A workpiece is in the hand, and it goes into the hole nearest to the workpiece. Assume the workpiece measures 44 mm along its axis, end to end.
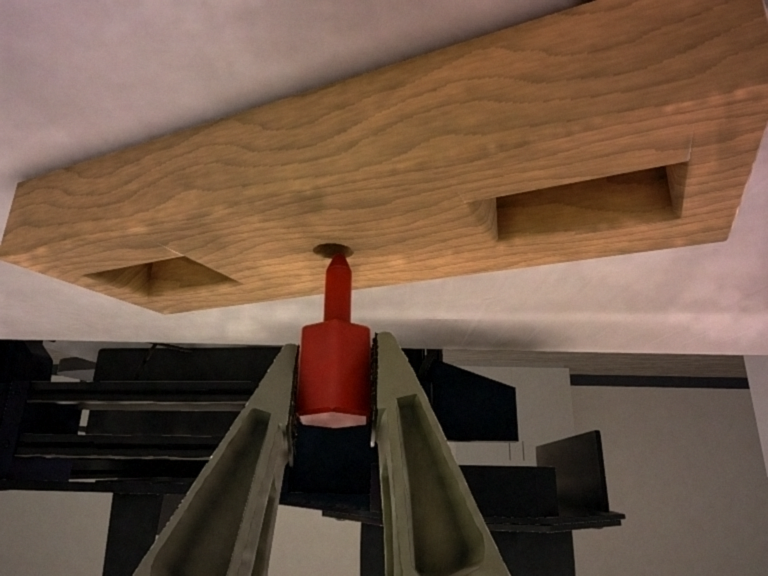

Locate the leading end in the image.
(339, 255)
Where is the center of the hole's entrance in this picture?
(333, 251)
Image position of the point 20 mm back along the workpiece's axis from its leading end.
(337, 324)
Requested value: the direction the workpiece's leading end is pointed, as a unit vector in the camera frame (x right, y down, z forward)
[-0.01, -0.90, 0.44]
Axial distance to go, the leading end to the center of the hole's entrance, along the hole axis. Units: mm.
1.2 mm
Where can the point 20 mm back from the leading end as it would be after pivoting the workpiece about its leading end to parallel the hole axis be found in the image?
(335, 327)
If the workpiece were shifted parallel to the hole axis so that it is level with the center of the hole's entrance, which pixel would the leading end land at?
(339, 251)
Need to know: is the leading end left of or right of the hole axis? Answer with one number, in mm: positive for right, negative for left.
1.7
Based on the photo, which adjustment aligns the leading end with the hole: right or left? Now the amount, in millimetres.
1.7 mm left
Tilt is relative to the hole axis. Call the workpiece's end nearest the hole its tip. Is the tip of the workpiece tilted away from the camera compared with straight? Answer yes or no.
yes
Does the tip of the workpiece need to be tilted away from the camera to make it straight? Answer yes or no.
no
